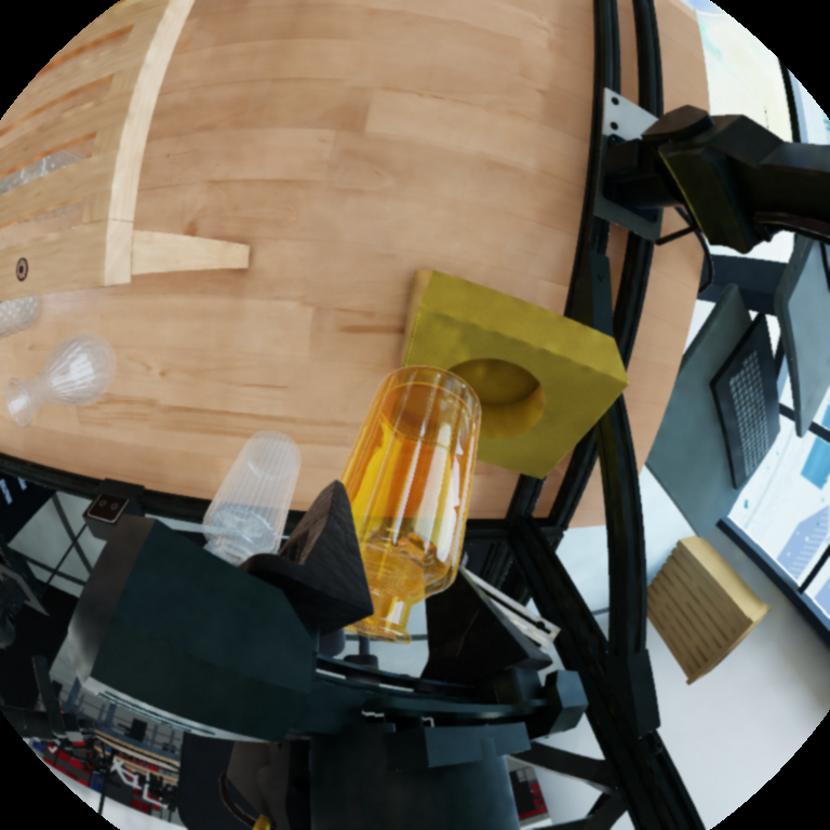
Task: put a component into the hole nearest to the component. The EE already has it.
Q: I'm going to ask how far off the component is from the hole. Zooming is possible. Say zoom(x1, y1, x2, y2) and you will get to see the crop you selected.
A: zoom(260, 320, 680, 740)
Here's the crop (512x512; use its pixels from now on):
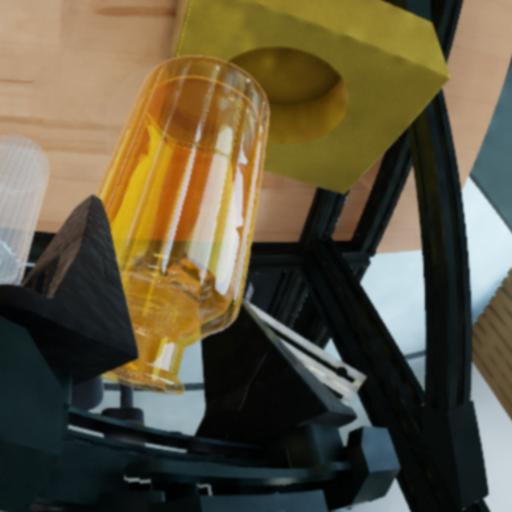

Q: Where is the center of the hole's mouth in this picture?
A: (279, 101)

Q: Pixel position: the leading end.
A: (205, 102)

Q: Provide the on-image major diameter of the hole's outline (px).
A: 136

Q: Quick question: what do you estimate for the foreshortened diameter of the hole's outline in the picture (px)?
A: 97

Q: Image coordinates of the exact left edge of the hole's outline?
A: (211, 88)

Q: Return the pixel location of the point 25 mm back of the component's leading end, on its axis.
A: (194, 144)

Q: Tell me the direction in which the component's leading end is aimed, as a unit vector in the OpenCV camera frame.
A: [0.22, -0.73, 0.65]

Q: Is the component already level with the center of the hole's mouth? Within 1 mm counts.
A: Yes

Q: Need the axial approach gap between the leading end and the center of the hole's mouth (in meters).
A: 0.0008

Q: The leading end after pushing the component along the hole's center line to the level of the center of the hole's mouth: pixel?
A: (205, 101)

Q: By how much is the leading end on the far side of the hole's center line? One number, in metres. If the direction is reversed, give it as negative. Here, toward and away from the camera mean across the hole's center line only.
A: 0.0091

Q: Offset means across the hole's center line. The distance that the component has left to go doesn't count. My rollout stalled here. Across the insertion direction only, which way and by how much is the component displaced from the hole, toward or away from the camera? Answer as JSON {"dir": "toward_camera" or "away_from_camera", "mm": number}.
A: {"dir": "away_from_camera", "mm": 9.1}

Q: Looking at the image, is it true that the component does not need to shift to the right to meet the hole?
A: No

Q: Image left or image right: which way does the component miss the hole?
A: Image left
